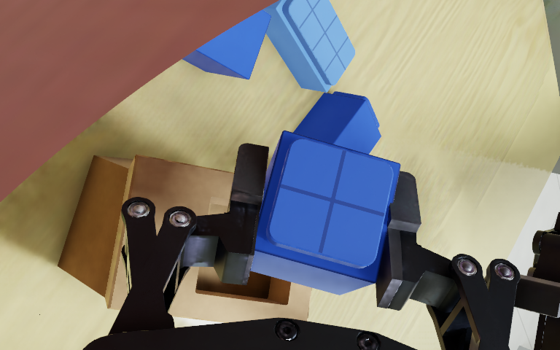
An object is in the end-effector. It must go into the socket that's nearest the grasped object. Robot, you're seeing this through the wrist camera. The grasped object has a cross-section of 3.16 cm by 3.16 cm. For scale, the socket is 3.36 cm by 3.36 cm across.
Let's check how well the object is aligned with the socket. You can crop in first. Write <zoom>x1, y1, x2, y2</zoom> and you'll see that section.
<zoom>120, 10, 430, 320</zoom>
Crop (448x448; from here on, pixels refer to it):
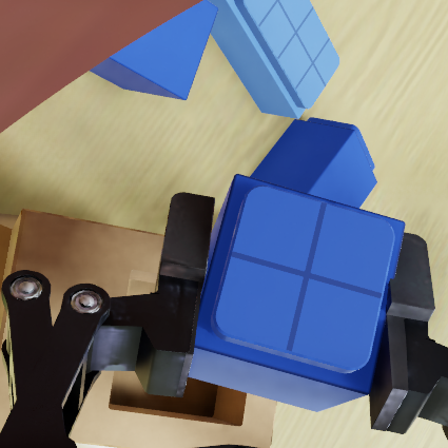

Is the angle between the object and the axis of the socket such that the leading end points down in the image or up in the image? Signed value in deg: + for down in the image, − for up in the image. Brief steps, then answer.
Leading end at (264, 319)
30 mm back along its center line: (291, 291)
If it were straight, that would be at (319, 316)
The difference has a component of 25.7 px up in the image
At about 5.61 px/mm, that's 25.7 / 5.61 = 4.6 mm
Its back end leans asin(4.6 / 30) = 9° that way, so its leading end points down in the image
Answer: 9

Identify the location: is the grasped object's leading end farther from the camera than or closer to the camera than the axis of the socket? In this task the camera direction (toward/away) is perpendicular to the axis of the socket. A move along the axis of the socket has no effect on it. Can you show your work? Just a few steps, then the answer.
Leading end at (264, 319), socket at (187, 348)
Gap along the axis ≈ 33.6 mm
Pushed straight in, it lands at (220, 322)
Its miss has a component of 33.2 px farther from the camera
Scale that way ≈ 3.94 px/mm
Offset = 33.2 / 3.94 = 8.4 mm
Answer: Farther

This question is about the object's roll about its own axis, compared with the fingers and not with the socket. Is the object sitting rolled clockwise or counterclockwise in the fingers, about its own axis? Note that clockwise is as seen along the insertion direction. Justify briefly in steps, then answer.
Across its leading end, its midline runs from (192, 299) to (336, 339)
Square in the fingers, that would run from (191, 307) to (337, 332)
So it's rolled about 6° clockwise
Answer: Clockwise

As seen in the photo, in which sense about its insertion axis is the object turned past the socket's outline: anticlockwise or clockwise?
clockwise

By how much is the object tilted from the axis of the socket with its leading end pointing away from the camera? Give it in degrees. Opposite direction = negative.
10

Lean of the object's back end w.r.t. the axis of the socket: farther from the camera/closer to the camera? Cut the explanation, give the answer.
Closer

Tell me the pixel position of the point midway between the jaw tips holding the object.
(289, 258)

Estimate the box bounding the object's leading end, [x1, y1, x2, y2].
[172, 230, 351, 413]

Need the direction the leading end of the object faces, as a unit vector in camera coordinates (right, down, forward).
[-0.12, 0.26, 0.96]

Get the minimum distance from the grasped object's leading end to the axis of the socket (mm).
10.5 mm
